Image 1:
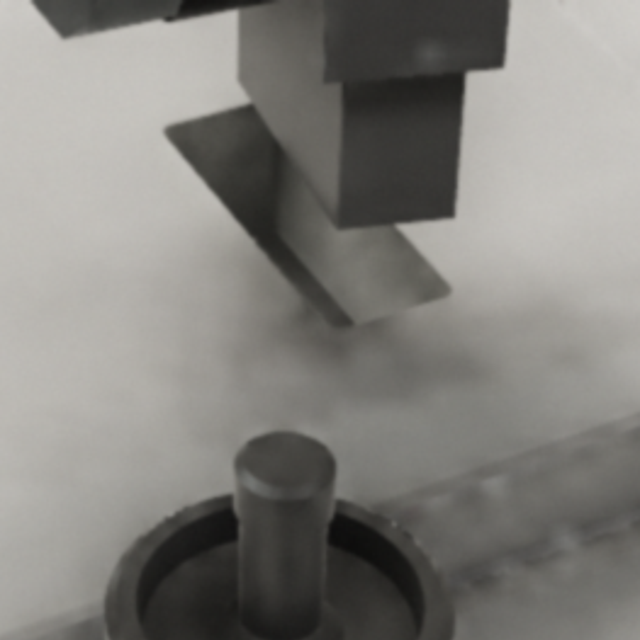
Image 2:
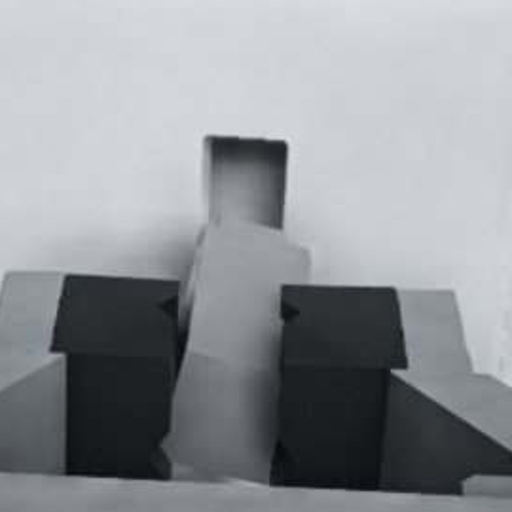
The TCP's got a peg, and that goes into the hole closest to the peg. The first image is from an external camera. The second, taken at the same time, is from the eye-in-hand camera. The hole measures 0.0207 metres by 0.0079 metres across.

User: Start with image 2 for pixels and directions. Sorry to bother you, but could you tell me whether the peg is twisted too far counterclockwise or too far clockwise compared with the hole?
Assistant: Clockwise
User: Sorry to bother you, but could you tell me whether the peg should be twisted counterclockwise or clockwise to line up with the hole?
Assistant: Counterclockwise
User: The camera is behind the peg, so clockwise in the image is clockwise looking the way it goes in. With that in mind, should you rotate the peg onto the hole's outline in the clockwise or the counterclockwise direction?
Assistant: Rotate it in the counterclockwise direction.
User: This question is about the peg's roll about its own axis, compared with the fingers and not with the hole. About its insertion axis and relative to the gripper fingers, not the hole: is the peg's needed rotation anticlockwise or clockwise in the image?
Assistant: anticlockwise
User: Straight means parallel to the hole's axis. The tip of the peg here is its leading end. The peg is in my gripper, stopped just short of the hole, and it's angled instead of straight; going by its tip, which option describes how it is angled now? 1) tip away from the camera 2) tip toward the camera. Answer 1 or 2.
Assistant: 1
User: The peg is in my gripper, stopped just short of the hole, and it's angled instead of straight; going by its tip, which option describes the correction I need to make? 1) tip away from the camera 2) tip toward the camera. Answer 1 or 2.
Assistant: 2
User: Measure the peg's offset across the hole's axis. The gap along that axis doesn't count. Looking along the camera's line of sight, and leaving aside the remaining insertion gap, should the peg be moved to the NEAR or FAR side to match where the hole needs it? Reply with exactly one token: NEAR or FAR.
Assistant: NEAR
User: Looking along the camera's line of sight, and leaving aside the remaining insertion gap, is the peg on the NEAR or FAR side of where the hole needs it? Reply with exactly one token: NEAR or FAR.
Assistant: FAR
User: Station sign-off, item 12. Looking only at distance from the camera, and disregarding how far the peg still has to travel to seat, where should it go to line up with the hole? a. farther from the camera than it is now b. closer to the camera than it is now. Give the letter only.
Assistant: b
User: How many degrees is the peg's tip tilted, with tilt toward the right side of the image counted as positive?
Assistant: -3°
